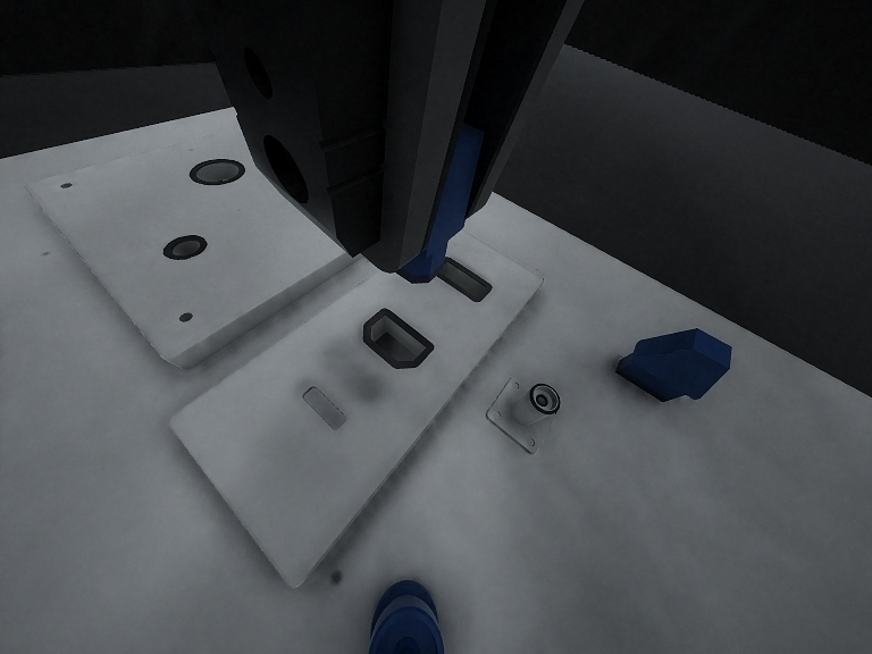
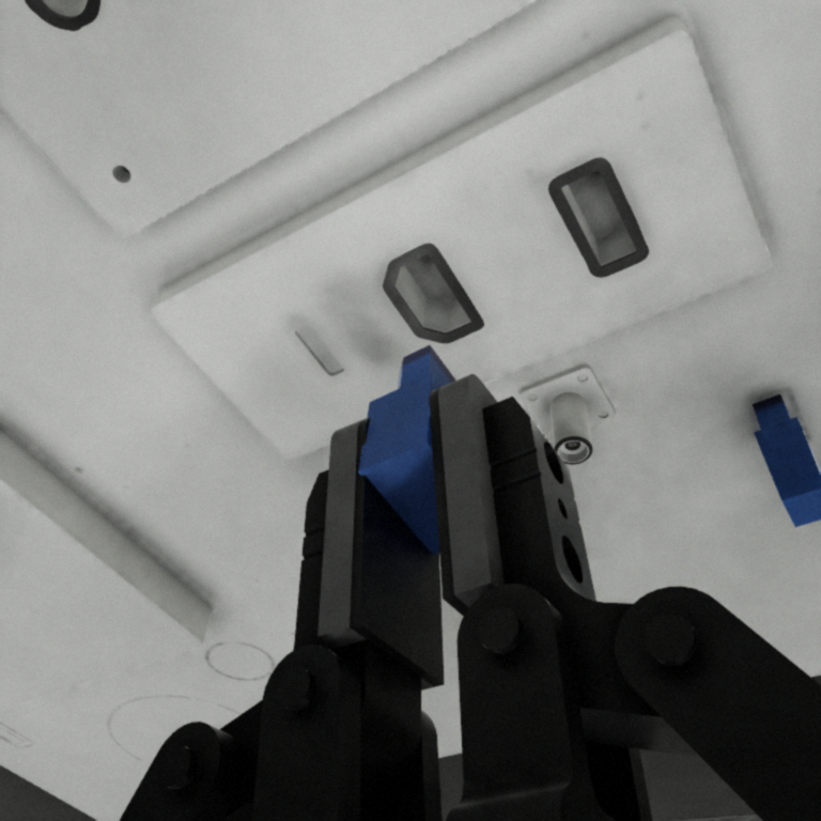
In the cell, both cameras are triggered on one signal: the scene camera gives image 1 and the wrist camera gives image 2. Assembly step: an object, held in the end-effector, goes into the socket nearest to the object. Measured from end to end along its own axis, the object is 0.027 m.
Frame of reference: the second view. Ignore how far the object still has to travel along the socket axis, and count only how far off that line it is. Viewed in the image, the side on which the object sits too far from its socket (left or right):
Right

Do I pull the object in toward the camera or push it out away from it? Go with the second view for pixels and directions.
Push it out away from the camera, 2.6 mm.

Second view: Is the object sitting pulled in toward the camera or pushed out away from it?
Pulled in toward the camera, 2.6 mm.
